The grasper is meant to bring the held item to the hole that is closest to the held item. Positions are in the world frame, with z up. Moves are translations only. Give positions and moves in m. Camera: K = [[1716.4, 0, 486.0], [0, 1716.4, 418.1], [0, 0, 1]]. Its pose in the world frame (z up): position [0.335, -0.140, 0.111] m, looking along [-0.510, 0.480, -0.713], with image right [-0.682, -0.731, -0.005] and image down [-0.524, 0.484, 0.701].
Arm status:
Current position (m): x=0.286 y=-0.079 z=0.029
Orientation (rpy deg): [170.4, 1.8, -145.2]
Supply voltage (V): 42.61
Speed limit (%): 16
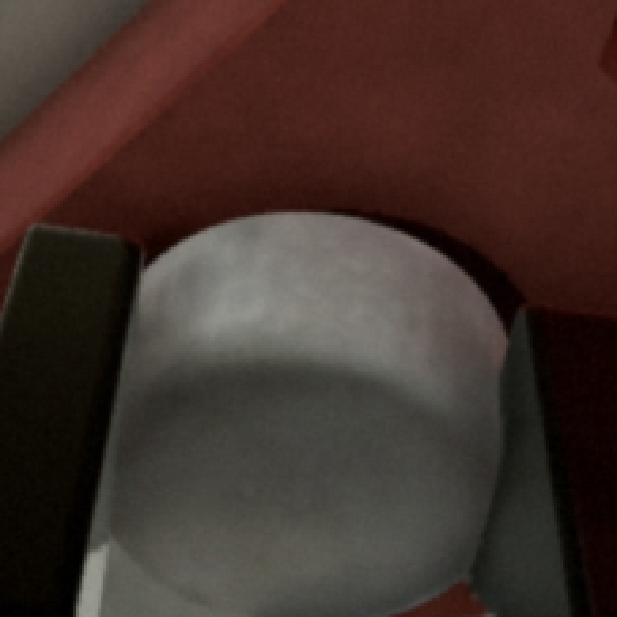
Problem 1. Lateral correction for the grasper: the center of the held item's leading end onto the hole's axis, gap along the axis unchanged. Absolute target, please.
x=0.281 y=-0.077 z=0.029
